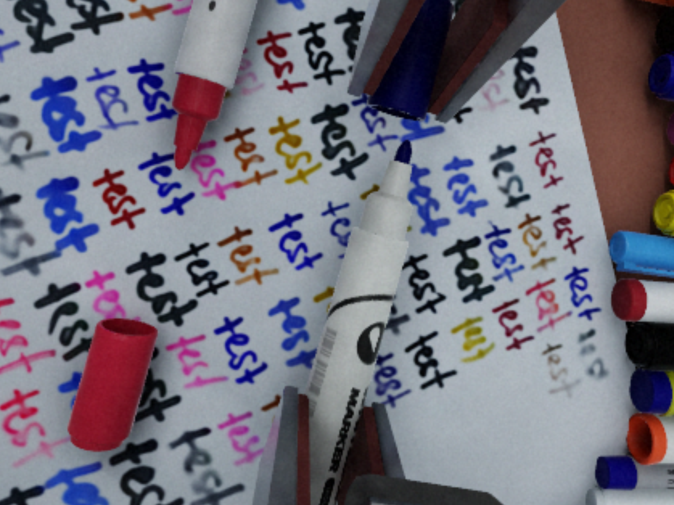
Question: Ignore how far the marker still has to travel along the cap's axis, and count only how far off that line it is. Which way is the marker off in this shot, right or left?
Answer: It's off to the right.
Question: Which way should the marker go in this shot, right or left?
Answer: It should go left.
